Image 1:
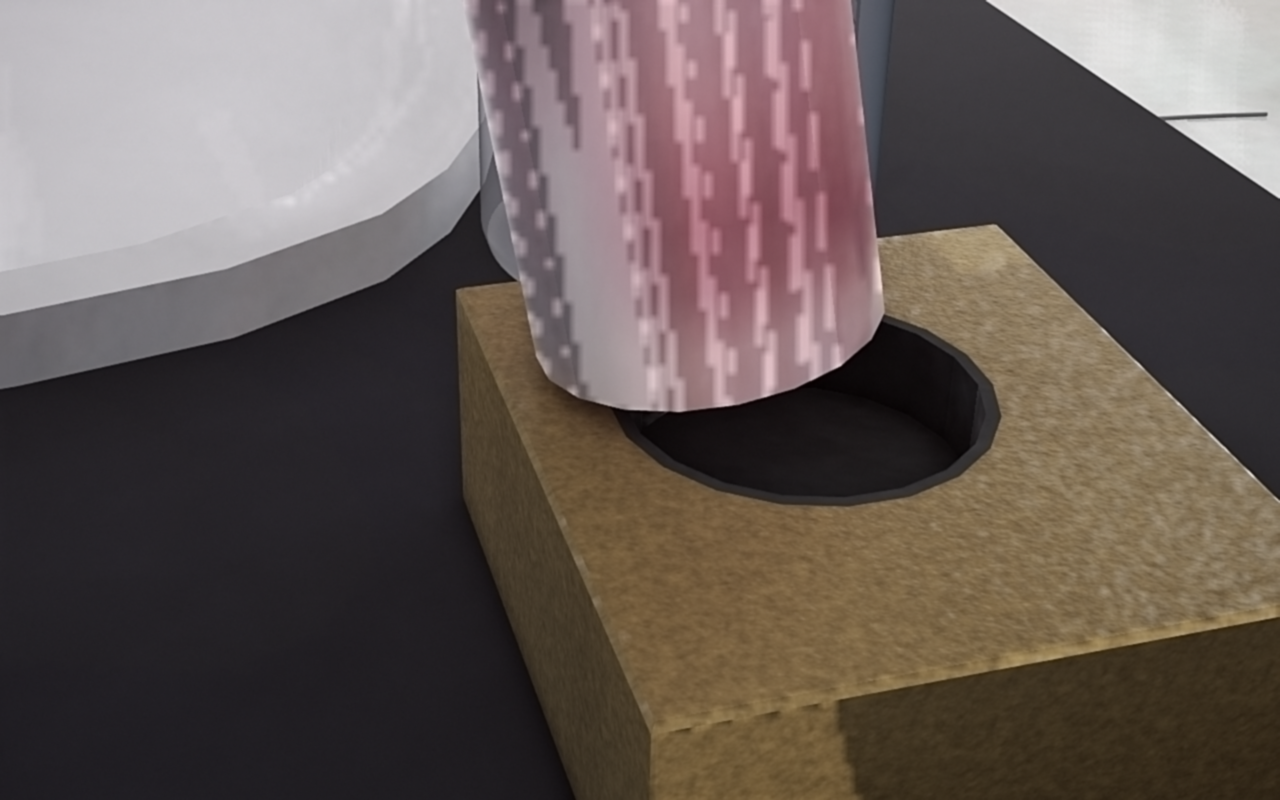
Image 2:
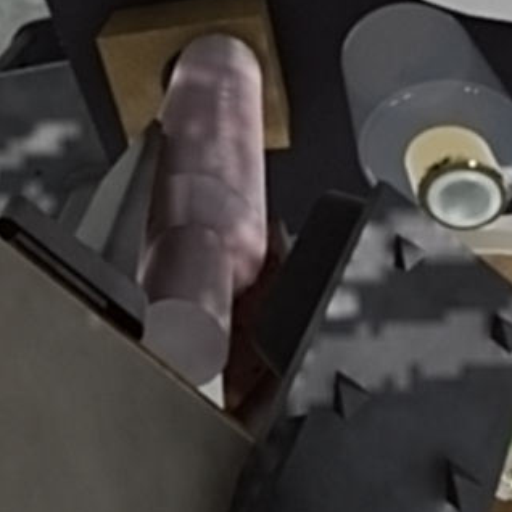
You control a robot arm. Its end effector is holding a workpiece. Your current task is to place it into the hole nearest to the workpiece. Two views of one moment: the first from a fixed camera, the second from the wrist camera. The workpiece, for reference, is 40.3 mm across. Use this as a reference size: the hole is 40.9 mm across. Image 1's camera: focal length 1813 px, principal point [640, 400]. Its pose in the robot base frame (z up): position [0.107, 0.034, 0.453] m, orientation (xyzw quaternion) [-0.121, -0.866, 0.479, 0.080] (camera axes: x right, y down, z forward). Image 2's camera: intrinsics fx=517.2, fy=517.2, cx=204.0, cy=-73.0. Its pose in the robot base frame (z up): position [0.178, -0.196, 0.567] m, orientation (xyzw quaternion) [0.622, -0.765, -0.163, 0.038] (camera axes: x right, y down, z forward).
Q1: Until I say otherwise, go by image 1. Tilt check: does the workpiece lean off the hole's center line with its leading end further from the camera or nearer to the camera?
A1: Nearer
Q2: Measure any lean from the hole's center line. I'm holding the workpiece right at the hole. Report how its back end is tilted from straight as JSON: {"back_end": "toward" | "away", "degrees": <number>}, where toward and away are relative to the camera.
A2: {"back_end": "away", "degrees": 2}
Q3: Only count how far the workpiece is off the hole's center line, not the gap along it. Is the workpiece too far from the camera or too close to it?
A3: Too far from the camera, by 5.8 mm.
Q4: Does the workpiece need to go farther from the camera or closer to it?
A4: Closer to the camera, by 5.8 mm.
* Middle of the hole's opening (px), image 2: [204, 84]
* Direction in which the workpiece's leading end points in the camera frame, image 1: [0.16, 0.86, 0.48]
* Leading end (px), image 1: [708, 321]
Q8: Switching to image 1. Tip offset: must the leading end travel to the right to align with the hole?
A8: Yes
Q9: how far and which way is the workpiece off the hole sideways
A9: 11.4 mm left
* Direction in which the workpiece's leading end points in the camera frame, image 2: [0.09, -0.13, 0.99]
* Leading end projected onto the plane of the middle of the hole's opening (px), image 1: [706, 361]
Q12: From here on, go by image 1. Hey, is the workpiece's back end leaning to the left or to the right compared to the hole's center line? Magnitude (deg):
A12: Left, 10°
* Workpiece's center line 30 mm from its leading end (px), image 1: [670, 77]
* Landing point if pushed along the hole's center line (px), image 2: [219, 68]
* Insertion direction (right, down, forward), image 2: [0.14, -0.30, 0.94]
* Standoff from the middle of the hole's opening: 5.4 mm
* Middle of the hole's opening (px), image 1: [803, 393]
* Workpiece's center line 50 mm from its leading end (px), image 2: [209, 126]
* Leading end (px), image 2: [217, 74]
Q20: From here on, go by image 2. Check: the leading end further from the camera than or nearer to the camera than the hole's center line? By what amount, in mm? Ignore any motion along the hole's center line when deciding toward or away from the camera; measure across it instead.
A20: Nearer, 11.7 mm
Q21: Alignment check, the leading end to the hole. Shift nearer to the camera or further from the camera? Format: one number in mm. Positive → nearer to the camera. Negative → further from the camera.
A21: -11.7
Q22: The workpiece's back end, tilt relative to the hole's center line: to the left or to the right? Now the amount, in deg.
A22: Right, 1°
